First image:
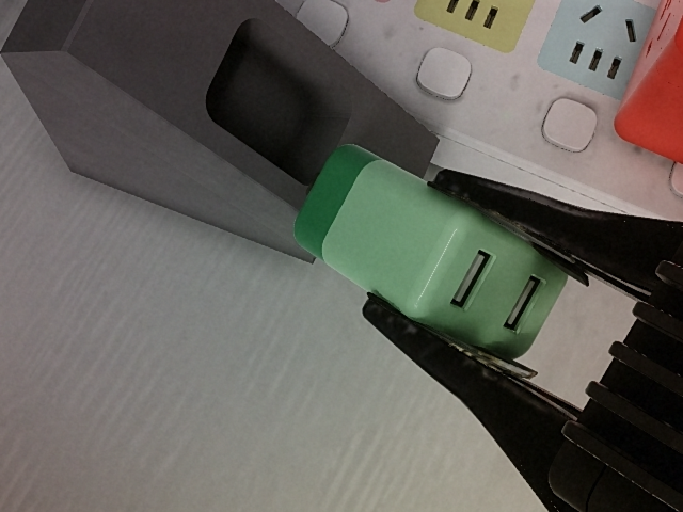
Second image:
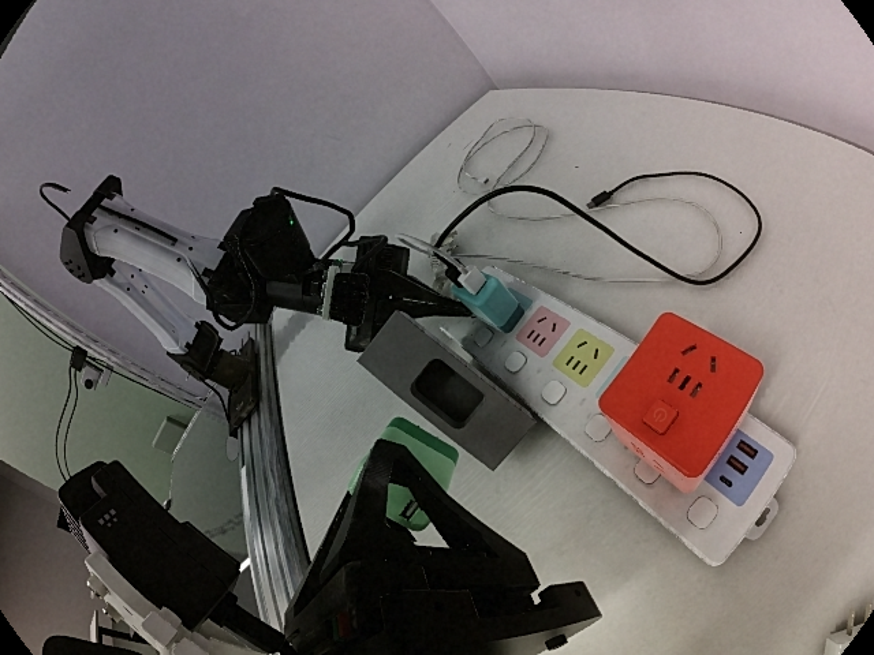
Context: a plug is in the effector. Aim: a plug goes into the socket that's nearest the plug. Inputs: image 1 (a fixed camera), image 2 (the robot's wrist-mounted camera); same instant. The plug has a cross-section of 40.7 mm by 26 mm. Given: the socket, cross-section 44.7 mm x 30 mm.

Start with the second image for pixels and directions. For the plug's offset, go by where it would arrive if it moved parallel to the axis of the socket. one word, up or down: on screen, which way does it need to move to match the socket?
up

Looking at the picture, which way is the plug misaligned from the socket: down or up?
Down

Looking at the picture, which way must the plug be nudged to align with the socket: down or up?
Up

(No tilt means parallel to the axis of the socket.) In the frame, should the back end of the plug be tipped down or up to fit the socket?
up

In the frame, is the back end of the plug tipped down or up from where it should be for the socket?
down

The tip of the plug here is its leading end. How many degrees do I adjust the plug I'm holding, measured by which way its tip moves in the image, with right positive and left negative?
-6.3°

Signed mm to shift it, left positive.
-9.8 mm

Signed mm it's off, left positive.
9.8 mm

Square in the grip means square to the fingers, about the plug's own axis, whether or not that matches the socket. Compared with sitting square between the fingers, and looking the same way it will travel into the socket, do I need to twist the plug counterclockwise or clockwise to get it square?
clockwise

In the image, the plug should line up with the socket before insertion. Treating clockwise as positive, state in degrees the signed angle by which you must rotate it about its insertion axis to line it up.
+7.9°
